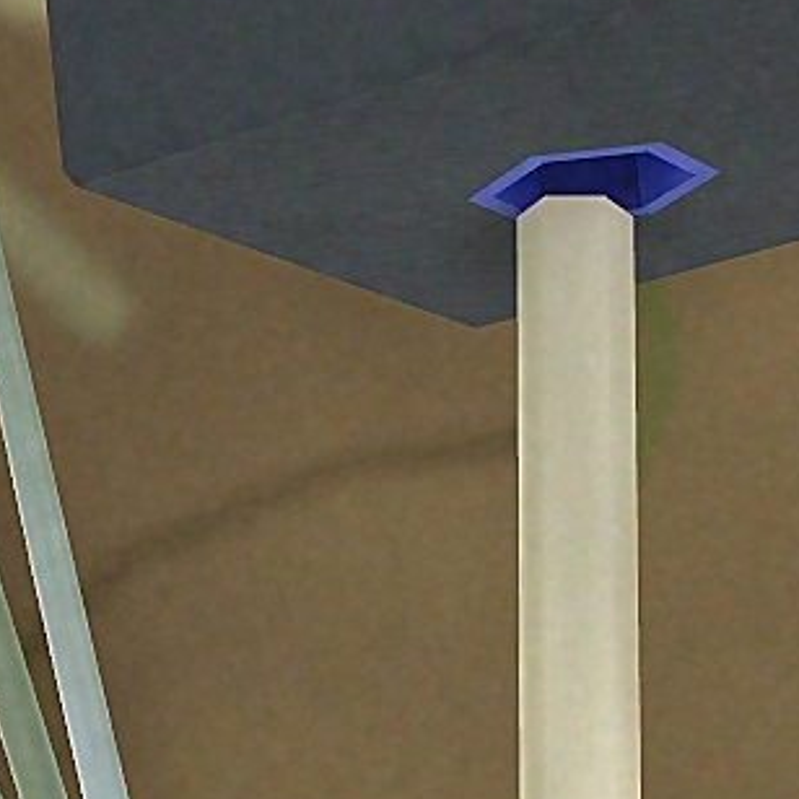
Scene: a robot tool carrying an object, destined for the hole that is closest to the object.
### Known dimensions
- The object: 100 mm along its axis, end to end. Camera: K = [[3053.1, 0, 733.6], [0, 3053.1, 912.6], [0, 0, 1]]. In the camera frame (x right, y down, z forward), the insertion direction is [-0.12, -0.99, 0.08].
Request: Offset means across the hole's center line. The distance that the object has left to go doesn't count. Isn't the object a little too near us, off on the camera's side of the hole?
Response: No

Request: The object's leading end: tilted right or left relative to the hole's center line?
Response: Right

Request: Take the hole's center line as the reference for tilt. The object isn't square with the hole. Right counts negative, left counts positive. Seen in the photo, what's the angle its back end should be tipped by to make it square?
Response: -6°

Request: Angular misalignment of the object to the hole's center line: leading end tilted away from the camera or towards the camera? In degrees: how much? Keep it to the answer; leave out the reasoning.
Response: 6 degrees away

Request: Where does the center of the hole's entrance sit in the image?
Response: [594, 186]

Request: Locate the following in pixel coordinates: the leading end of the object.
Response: [575, 216]

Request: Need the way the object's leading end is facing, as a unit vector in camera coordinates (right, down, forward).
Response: [-0.02, -0.98, 0.19]

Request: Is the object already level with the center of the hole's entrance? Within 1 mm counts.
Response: Yes

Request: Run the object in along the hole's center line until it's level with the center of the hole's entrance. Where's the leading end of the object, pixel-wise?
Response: [573, 203]

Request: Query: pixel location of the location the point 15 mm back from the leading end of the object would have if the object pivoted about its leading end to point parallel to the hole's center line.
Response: [616, 572]

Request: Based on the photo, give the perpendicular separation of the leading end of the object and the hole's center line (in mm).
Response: 2
